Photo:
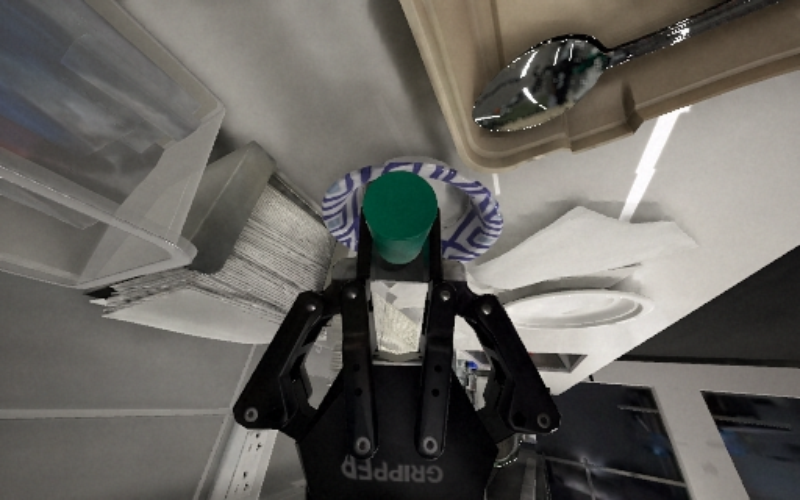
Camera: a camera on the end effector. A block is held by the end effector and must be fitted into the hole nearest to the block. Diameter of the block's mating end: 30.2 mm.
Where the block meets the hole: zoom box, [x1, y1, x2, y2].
[340, 140, 500, 300]
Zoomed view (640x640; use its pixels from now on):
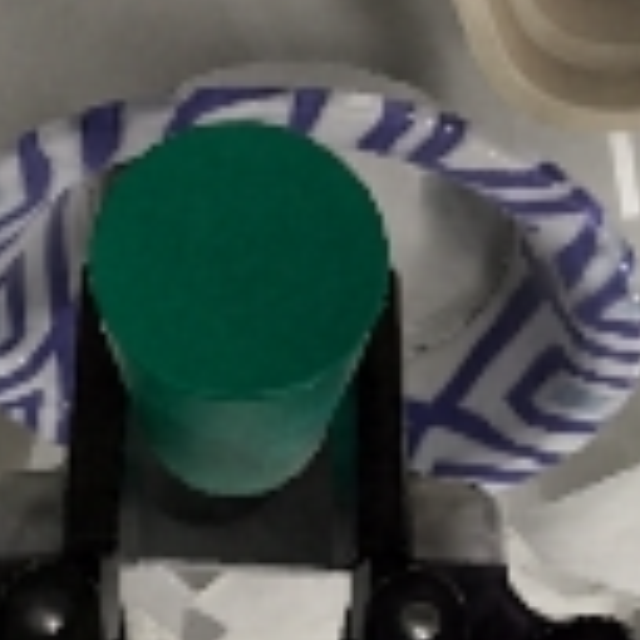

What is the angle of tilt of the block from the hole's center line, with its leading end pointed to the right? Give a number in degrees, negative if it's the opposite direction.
+0.9

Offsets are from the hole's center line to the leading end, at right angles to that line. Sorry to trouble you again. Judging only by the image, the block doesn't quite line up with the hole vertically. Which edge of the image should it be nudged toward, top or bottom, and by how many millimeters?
Top, 2.4 mm

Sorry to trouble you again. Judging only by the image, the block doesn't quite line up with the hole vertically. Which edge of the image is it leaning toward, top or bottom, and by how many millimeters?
Bottom, 2.4 mm

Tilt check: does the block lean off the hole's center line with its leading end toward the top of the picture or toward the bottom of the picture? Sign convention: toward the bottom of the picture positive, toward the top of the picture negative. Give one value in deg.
-0.4

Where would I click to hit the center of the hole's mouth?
x=208, y=445

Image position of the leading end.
x=234, y=403

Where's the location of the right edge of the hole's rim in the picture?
x=289, y=445

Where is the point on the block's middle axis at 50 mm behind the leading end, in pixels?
x=242, y=288

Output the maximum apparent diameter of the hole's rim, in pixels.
164 px

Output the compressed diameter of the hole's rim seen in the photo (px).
157 px

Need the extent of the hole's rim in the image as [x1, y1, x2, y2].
[125, 367, 289, 526]

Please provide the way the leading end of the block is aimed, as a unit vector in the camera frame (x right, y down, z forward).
[-0.02, 0.21, 0.98]

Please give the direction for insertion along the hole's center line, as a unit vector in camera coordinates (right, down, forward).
[-0.04, 0.22, 0.97]

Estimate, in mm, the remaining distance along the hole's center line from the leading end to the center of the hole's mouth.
Unclear from nearly end-on: about 34 to 54 mm. A side view would help.

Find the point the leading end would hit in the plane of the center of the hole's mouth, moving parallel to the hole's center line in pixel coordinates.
x=226, y=457

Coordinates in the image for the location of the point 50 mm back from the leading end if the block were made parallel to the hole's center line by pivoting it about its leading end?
x=250, y=285
